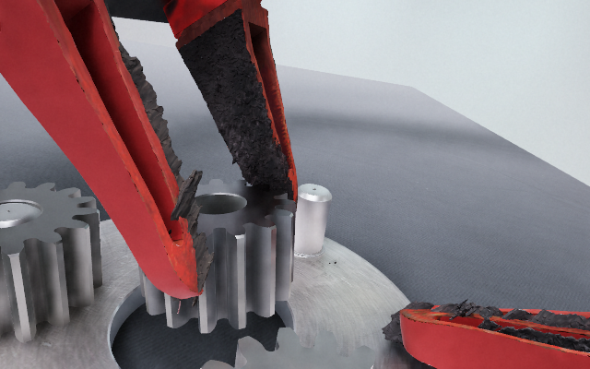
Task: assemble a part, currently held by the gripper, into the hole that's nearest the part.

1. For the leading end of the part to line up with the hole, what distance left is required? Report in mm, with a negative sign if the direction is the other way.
2.9

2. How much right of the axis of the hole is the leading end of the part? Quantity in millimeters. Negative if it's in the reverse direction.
2.9
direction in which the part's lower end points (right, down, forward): [-0.03, 0.95, 0.32]
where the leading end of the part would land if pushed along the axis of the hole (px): (218, 307)
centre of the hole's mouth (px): (207, 317)

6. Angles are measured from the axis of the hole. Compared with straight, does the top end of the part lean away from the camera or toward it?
away

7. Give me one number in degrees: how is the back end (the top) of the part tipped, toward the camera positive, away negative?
-4°

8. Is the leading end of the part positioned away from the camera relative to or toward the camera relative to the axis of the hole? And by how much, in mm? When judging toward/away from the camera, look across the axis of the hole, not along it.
away, 4.4 mm
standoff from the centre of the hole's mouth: 8.9 mm

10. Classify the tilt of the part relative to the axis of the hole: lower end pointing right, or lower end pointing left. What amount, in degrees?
right, 6°

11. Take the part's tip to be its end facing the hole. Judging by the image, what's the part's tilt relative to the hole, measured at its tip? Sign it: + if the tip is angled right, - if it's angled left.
6°
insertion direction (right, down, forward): [-0.15, 0.92, 0.37]
